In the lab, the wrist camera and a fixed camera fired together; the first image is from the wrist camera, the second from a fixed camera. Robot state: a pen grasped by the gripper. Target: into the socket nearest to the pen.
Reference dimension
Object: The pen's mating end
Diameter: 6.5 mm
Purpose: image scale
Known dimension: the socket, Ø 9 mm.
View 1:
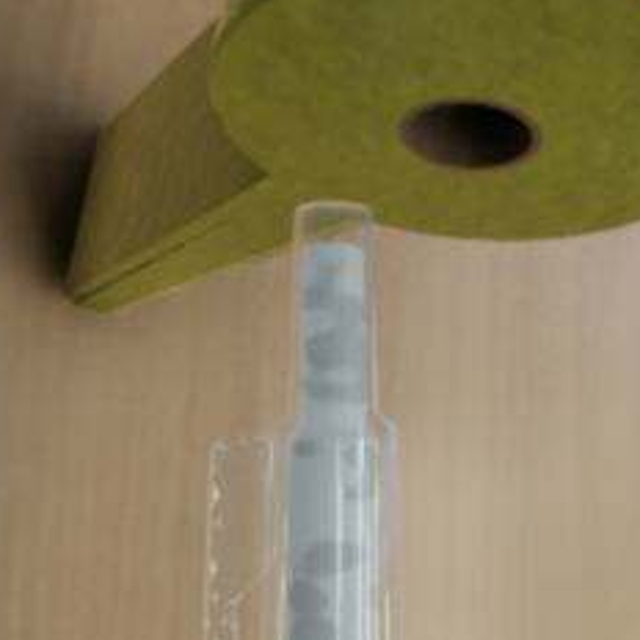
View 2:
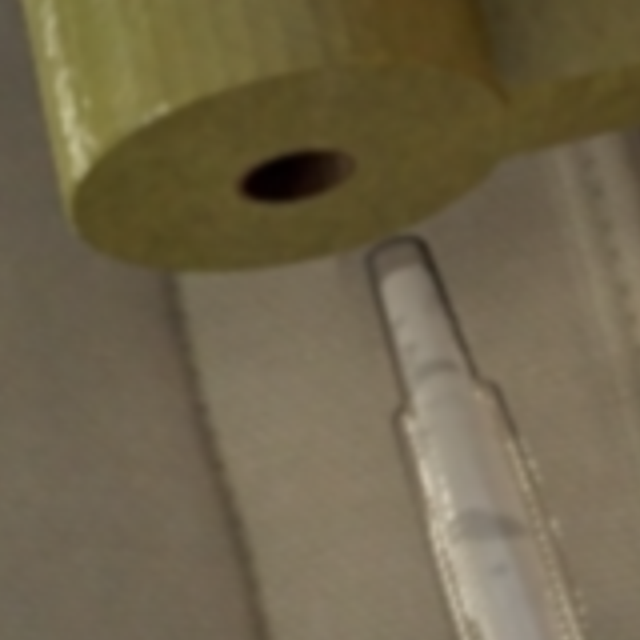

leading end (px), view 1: (333, 207)
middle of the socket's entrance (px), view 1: (469, 137)
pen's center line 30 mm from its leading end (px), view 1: (333, 626)
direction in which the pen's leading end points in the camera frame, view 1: [0.00, -1.00, 0.09]
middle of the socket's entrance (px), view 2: (295, 177)
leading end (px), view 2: (395, 252)
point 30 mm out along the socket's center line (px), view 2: (376, 517)
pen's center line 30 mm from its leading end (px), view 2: (494, 557)
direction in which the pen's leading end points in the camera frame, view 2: [-0.27, -0.83, 0.49]
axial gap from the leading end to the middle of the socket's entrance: 6.0 mm
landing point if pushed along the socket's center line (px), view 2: (379, 189)
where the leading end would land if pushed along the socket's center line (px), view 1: (344, 133)
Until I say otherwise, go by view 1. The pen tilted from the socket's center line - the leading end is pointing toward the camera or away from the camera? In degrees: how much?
toward, 9 degrees
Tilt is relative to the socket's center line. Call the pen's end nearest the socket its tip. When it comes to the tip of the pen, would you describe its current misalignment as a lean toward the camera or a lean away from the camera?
Toward
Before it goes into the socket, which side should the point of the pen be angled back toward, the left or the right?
It should be angled back toward the right.
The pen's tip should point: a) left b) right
b
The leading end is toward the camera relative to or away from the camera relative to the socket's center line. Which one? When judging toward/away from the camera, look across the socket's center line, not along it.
away
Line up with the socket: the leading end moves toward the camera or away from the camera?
toward
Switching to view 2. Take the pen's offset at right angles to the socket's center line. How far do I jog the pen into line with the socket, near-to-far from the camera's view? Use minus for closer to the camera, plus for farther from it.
-6.4 mm
